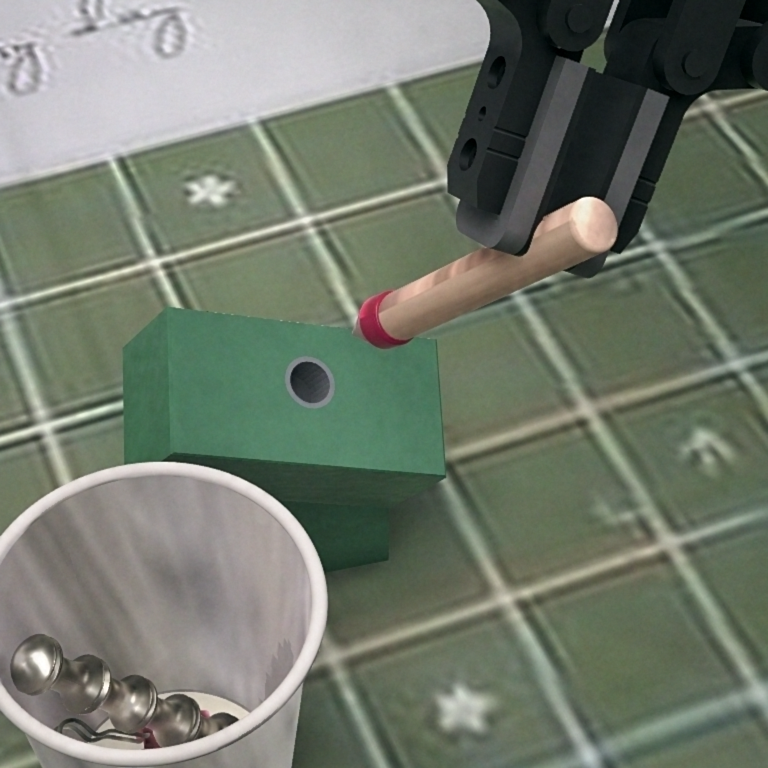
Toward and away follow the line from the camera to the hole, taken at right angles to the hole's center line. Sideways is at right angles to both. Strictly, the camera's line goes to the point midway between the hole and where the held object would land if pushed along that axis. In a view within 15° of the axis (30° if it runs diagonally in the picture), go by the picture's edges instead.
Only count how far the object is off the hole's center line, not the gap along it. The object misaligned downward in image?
No
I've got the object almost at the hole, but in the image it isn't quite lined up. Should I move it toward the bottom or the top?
bottom
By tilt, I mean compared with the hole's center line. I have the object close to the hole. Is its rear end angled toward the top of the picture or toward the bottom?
Bottom
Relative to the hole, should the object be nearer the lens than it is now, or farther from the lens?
Farther
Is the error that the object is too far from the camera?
No
